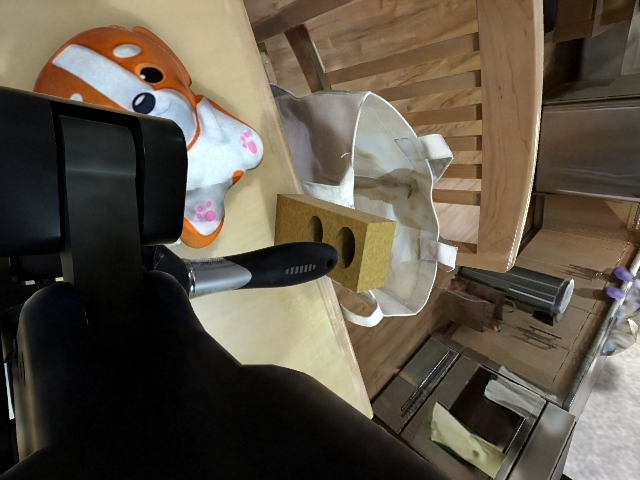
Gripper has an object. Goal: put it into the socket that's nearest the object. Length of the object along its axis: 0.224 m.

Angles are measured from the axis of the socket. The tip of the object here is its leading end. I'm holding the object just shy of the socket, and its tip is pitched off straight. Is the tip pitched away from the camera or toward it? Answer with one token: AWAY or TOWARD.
AWAY
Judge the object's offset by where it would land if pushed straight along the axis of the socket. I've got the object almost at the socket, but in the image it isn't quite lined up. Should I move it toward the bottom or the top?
top
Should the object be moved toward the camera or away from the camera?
away from the camera
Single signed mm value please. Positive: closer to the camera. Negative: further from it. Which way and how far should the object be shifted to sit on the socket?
-2.4
